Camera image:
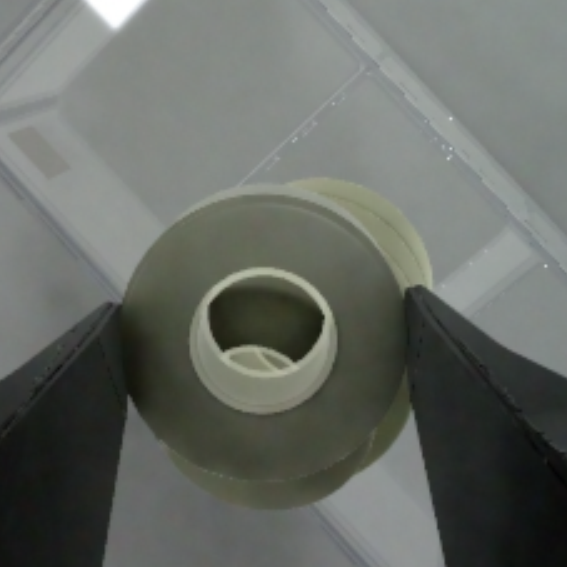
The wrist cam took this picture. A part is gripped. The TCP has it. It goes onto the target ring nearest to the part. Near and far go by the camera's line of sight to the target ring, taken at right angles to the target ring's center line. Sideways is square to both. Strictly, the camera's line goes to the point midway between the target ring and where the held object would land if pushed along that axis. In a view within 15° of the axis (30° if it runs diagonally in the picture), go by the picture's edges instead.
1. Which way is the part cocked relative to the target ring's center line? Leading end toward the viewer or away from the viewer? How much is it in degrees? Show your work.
Leading end at (266, 312)
10 mm back along its center line: (264, 327)
If it were straight, that would be at (252, 334)
The difference has a component of 11.6 px toward the viewer
At about 5.36 px/mm, that's 11.6 / 5.36 = 2.2 mm
Its back end leans asin(2.2 / 10) = 13° that way, so its leading end points away from the viewer
Final answer: 13 deg away

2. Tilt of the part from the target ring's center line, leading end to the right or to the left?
left

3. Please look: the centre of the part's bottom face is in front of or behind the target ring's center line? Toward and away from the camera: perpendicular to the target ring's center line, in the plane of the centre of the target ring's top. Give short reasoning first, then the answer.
Leading end at (266, 312), target ring at (255, 403)
Gap along the axis ≈ 7.6 mm
Pushed straight on, it lands at (276, 297)
Its miss has a component of 101.3 px toward the viewer
Scale that way ≈ 4.72 px/mm
Offset = 101.3 / 4.72 = 21.5 mm
Final answer: in front
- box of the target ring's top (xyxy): [142, 288, 375, 514]
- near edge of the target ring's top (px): (312, 305)
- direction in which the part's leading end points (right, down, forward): [-0.02, -0.04, 1.00]
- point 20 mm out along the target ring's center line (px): (226, 458)
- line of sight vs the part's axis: 15 deg
